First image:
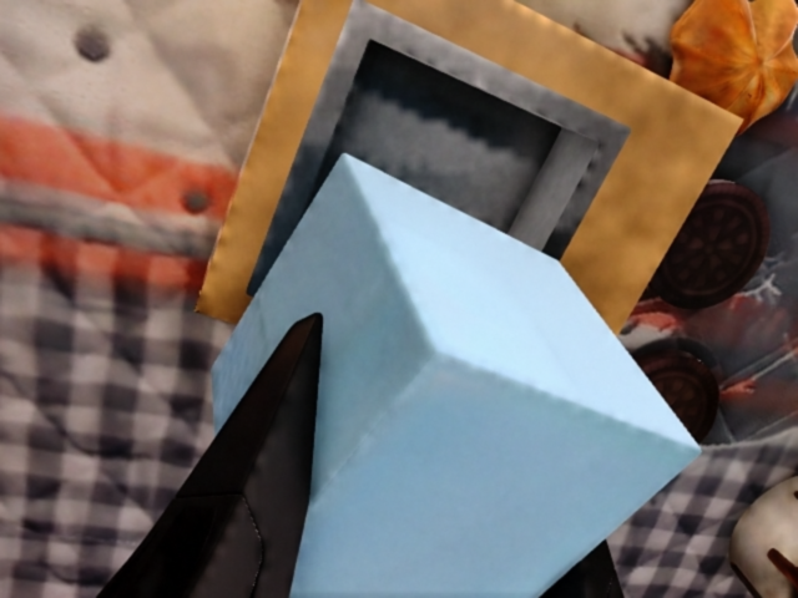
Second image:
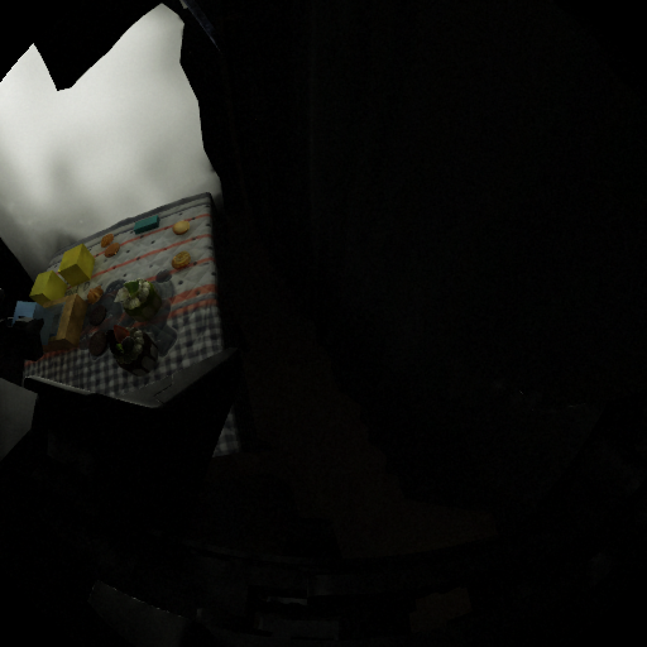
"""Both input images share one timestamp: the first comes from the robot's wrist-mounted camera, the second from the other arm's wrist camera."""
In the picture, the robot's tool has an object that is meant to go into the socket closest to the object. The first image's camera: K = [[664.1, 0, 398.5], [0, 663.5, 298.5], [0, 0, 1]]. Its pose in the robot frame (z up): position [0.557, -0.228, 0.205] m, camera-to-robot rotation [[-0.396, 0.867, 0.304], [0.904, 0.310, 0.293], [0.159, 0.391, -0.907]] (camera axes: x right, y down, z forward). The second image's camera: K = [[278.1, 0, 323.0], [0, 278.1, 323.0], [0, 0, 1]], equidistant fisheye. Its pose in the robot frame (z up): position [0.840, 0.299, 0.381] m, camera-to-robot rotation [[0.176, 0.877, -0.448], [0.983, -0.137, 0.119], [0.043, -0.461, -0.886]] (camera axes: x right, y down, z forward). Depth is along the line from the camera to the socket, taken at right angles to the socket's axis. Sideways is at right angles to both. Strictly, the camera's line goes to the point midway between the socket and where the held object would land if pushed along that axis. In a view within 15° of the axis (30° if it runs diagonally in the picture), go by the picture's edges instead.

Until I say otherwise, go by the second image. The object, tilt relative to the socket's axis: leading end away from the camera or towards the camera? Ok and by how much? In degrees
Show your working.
If it were straight, the object would be seen about 59° from end-on
It's seen about 45° from end-on
Its back end leans 59 - 45 = 14° towards the camera, so its leading end points away from the camera
Answer: 14° away

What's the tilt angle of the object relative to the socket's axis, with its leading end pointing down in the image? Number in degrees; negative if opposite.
-5

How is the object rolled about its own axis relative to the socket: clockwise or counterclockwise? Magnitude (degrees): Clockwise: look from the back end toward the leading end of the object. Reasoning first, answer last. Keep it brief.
Across its leading end, its midline runs from (37, 344) to (44, 313)
Matched to the socket, that would run from (39, 344) to (43, 313)
So it's rolled about 8° clockwise
Answer: 8° clockwise

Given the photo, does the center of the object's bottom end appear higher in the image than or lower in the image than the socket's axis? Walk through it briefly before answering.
Leading end at (40, 328), socket at (50, 320)
Gap along the axis ≈ 15.2 mm
Pushed straight in, it lands at (45, 332)
Its miss has a component of 12.0 px down in the image
Scale that way ≈ 0.5 px/mm
Offset = 12.0 / 0.5 = 24.0 mm
Answer: lower
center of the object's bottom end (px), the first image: (387, 312)
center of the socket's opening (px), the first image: (437, 211)
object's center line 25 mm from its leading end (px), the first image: (415, 385)
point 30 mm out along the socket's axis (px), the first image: (468, 250)
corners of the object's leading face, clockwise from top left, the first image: (343, 149), (557, 259), (417, 427), (208, 367)
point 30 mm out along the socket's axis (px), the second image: (40, 313)
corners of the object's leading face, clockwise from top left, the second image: (34, 312), (54, 314), (47, 345), (28, 342)
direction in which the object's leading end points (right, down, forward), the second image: [-0.25, 0.31, 0.92]
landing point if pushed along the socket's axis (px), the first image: (378, 288)

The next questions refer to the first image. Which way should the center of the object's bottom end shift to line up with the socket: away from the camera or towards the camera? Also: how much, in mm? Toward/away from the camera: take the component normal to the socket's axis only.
10.9 mm towards

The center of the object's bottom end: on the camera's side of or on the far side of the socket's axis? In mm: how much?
10.9 mm to the far side
